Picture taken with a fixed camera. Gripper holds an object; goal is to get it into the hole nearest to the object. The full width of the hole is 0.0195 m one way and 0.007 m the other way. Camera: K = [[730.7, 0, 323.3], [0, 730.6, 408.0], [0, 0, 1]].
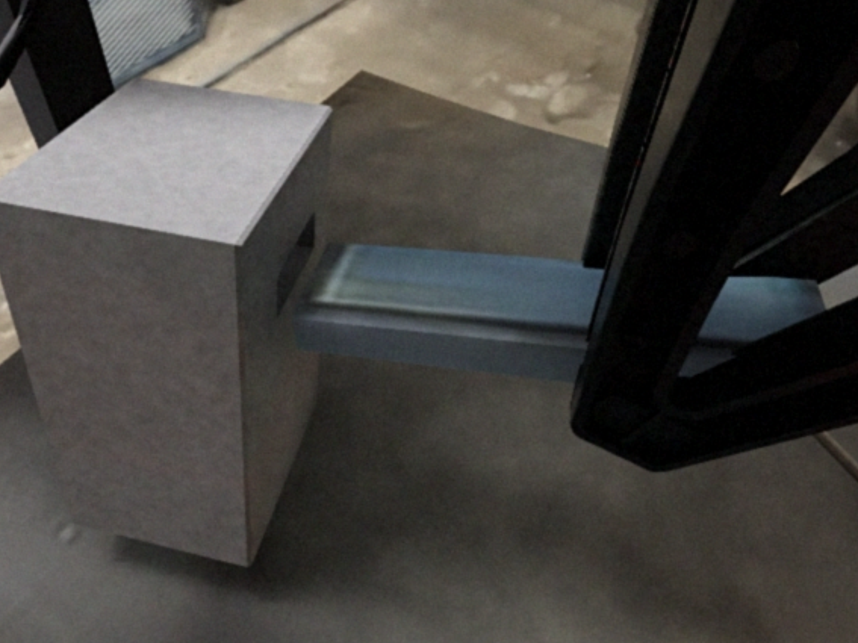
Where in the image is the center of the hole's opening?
(297, 260)

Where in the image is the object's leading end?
(314, 291)

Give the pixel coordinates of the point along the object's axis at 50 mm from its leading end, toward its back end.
(702, 327)

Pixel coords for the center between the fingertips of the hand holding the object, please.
(627, 373)

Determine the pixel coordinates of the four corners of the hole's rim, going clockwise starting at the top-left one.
(315, 207), (313, 248), (277, 318), (277, 275)

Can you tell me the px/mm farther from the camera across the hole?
1.6

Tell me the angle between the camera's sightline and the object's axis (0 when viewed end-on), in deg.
73°

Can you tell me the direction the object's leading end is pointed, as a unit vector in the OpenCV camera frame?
[-0.96, -0.13, 0.26]

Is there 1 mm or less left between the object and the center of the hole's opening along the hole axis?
No

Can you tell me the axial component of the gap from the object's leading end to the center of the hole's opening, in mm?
3.8 mm

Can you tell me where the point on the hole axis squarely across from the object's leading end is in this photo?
(322, 265)

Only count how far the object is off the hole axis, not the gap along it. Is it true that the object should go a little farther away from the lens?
Yes

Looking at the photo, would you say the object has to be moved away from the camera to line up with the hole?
Yes

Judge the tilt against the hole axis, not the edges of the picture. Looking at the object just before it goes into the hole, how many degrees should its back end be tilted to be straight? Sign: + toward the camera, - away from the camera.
-6°

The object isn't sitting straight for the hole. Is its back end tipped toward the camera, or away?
Toward

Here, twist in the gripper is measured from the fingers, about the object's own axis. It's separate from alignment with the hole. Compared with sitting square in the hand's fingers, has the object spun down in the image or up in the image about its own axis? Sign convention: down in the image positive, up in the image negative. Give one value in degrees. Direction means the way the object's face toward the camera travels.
-2

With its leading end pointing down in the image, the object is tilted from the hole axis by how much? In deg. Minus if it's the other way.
5

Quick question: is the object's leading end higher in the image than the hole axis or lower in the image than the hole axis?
Lower

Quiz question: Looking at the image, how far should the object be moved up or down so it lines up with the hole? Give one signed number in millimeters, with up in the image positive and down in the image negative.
+3.8 mm

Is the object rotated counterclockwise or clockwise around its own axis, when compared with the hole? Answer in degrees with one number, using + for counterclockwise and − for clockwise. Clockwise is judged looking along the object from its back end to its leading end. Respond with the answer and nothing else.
2

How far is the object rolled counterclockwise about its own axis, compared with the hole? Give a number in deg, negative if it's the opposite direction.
2
